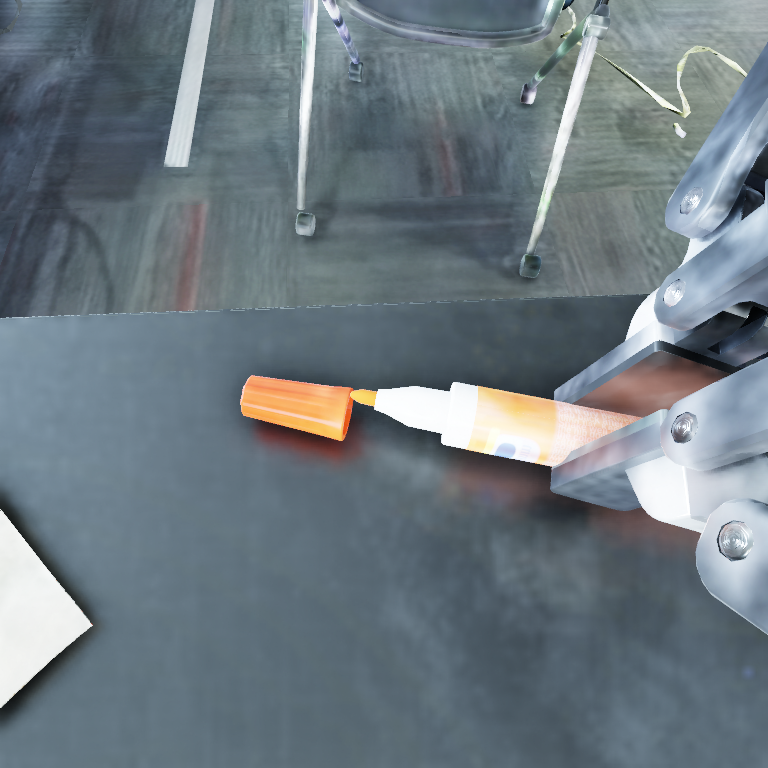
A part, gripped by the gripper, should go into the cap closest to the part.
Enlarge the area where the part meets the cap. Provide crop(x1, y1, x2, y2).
crop(320, 320, 470, 470)
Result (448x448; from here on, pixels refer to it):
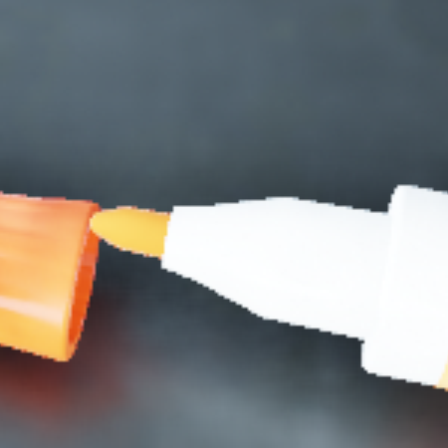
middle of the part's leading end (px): [88, 220]
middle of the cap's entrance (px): [83, 282]
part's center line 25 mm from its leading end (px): [379, 277]
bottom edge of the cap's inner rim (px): [71, 345]
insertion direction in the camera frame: [-0.98, -0.19, 0.06]
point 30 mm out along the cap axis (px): [417, 347]

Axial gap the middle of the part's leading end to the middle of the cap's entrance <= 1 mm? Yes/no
yes
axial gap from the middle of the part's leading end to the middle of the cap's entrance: 0 mm
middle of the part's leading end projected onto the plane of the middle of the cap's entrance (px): [86, 220]

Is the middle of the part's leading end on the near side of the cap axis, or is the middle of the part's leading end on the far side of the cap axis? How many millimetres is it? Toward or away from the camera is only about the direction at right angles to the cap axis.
Unclear from this view: somewhere between 9 mm to the near side and 1 mm to the far side. I'd look again from closer, or from another side.

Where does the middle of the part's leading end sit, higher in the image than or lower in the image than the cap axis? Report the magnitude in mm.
higher, 5 mm
